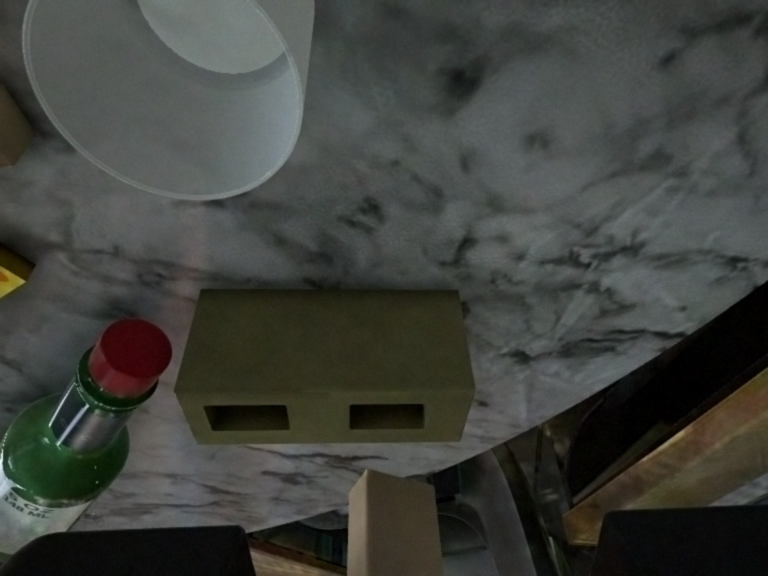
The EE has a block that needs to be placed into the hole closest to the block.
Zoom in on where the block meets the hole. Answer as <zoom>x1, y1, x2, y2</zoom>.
<zoom>250, 336, 490, 576</zoom>
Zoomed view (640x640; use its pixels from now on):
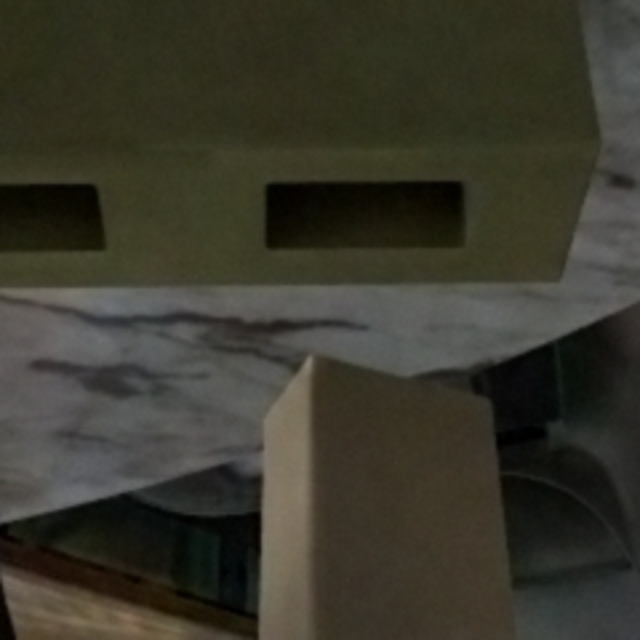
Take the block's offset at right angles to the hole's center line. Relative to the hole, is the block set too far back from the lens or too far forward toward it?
Too far back from the lens, 14.8 mm.
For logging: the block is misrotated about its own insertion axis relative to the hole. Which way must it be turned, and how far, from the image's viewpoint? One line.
counterclockwise 23 degrees
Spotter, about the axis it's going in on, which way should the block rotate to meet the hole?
Counterclockwise
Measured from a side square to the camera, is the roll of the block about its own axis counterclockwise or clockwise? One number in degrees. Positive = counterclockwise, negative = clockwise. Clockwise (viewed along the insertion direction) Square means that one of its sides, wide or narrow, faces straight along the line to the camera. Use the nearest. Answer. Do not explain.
-26
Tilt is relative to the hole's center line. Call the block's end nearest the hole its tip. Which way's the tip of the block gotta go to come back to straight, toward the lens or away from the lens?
Toward
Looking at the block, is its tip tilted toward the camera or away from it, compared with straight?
away
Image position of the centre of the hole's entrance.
(370, 216)
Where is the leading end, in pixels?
(377, 405)
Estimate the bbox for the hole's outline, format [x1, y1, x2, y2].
[264, 181, 481, 249]
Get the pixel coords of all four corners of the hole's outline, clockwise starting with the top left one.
(264, 182), (481, 181), (468, 247), (265, 249)
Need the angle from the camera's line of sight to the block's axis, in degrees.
57°
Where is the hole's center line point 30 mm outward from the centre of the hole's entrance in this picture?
(380, 453)
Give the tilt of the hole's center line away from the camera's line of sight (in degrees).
60°
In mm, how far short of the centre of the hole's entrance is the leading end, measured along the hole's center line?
18.3 mm
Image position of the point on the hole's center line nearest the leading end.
(376, 354)
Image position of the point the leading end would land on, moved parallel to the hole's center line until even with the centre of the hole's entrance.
(371, 272)
